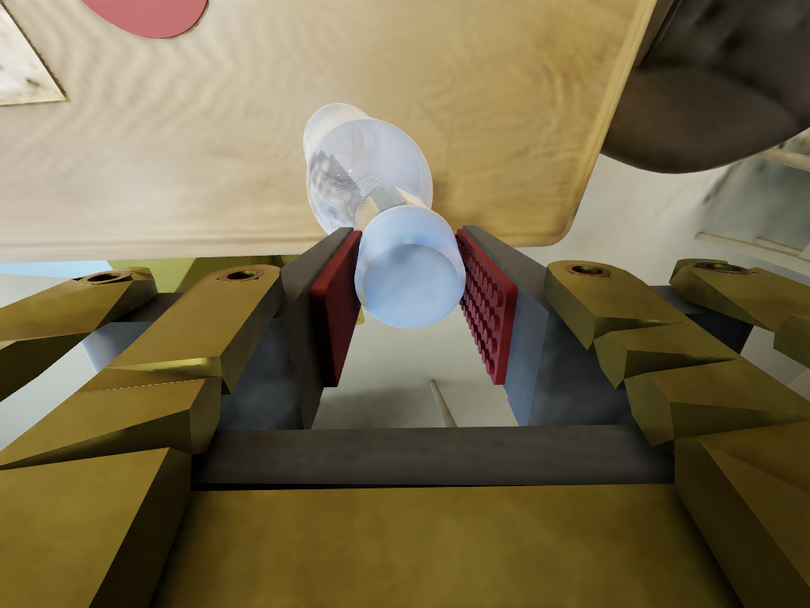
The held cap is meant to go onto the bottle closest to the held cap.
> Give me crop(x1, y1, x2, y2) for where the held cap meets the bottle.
crop(330, 160, 490, 320)
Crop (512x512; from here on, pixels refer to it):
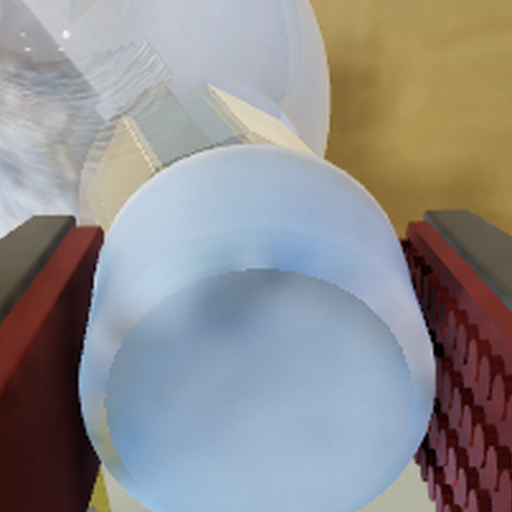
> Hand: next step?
Tilt the held cap's rear end 13° to the right, pivoting on its leading end. Move the held cap 2 mm toward the top of the picture. Then slide it straight on.
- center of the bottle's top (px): [236, 257]
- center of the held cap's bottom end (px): [250, 294]
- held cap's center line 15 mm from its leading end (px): [255, 366]
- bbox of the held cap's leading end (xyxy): [97, 140, 404, 422]
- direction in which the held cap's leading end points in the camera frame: [-0.02, -0.58, 0.81]
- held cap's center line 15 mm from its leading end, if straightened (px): [293, 362]
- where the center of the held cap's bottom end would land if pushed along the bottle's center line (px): [237, 272]
